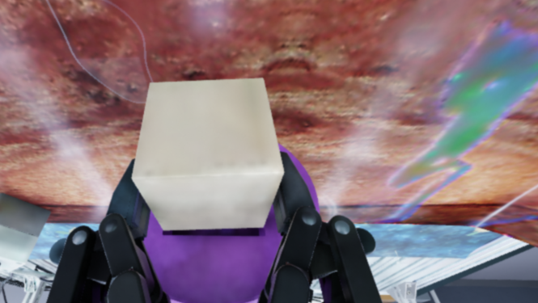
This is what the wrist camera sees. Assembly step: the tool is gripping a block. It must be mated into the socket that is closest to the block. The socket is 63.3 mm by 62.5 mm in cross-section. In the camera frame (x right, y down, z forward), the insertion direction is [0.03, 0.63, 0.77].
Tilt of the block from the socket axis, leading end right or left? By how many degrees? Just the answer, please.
0 degrees
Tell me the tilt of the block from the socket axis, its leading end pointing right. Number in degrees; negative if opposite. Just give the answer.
0
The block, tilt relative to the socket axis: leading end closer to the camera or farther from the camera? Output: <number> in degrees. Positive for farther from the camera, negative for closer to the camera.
5
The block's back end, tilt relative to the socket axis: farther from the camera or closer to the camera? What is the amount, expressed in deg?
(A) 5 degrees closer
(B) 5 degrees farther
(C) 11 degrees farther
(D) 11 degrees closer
A
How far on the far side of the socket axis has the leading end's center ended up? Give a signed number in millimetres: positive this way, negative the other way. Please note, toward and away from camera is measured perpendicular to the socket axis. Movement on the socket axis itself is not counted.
-1
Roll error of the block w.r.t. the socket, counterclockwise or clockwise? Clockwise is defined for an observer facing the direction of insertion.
Counterclockwise
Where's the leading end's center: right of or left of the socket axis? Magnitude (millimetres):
1 mm left
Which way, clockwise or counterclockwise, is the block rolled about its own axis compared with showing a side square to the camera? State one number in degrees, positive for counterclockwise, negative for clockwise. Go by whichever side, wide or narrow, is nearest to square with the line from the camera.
-3
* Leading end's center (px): (212, 185)
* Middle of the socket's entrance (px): (214, 192)
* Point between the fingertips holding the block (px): (210, 155)
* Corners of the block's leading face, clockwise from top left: (170, 151), (252, 148), (263, 227), (162, 231)
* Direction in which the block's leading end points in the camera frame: [0.03, 0.56, 0.83]
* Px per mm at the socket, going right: 1.5
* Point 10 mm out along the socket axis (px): (214, 184)
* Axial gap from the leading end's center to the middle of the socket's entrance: 9 mm
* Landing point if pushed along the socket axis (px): (212, 193)
